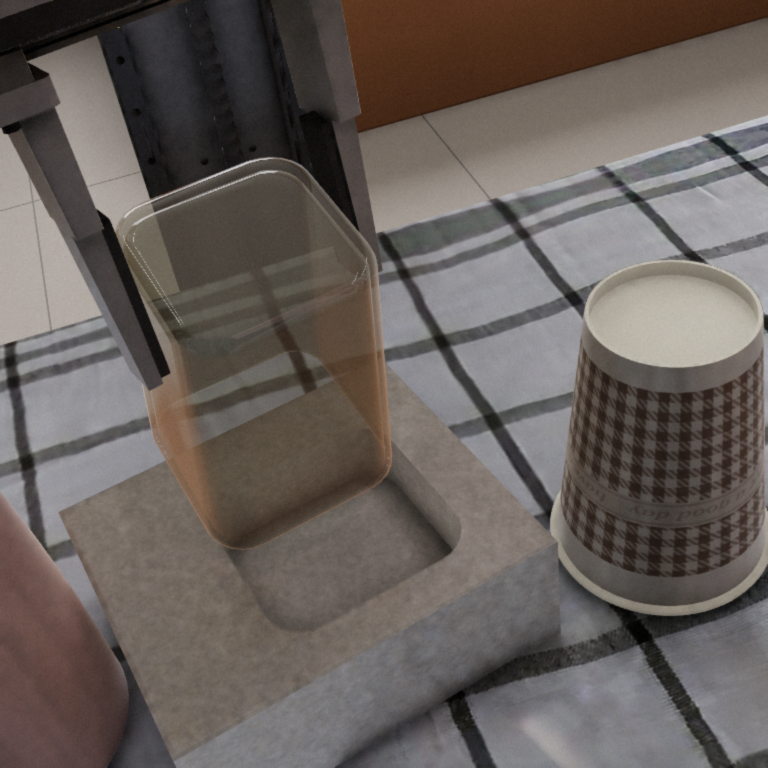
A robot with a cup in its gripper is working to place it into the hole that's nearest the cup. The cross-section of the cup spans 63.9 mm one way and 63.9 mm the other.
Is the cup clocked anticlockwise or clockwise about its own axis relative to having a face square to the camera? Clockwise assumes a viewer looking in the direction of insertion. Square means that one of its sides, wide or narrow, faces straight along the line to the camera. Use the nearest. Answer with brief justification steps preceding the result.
Across its leading end, its midline runs from (180, 486) to (355, 400)
Square to the camera, that would run from (171, 457) to (368, 428)
So it's rolled about 21° anticlockwise
Answer: Anticlockwise

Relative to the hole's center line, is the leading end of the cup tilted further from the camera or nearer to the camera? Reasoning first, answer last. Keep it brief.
If it were straight, the cup would be seen about 47° from end-on
It's seen about 34° from end-on
Its top leans 47 - 34 = 13° nearer to the camera, so its leading end points further from the camera
Answer: Further

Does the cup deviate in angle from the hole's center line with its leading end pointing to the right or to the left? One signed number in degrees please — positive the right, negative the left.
-5

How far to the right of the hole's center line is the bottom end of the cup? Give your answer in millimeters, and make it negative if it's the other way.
-12.1

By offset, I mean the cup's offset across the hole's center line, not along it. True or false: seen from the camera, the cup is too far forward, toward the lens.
False

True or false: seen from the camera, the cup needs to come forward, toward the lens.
True

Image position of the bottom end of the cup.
(270, 442)

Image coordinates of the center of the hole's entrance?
(332, 521)

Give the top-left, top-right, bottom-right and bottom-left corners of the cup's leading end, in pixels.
(139, 415), (308, 337), (407, 470), (226, 565)

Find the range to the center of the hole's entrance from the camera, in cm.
32.8 cm

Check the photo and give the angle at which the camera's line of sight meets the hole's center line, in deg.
42 degrees

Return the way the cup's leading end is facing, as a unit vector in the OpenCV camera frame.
[-0.01, 0.60, 0.80]

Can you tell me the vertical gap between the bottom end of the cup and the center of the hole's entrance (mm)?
9.5 mm

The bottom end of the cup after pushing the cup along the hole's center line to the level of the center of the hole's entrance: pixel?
(276, 462)

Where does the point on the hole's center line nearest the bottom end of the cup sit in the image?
(326, 500)
